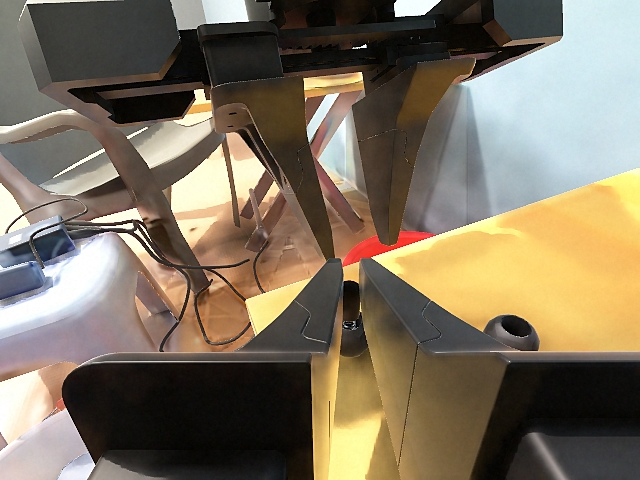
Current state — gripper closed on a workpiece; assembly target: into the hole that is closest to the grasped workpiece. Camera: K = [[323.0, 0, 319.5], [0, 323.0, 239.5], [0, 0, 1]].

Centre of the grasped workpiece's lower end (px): [348, 315]

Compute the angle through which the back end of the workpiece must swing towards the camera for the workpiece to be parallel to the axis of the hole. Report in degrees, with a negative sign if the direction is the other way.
9

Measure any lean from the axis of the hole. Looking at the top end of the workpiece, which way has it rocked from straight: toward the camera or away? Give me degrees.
Away from the camera, 9°
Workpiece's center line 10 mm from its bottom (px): [349, 292]
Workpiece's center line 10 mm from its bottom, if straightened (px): [348, 295]

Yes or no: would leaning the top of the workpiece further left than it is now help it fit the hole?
yes
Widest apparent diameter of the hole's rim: 24 px
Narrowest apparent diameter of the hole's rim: 19 px
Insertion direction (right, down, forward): [0.06, 0.82, 0.57]
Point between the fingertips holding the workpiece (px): [347, 272]
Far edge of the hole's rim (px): [349, 310]
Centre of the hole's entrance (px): [349, 319]
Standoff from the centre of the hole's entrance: 4.5 mm

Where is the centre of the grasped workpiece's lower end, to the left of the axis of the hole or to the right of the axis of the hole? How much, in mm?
0.2 mm left

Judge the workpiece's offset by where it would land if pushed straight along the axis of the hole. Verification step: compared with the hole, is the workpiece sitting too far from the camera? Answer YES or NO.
NO

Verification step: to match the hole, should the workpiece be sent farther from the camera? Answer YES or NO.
YES
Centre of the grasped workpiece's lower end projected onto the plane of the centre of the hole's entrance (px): [348, 323]
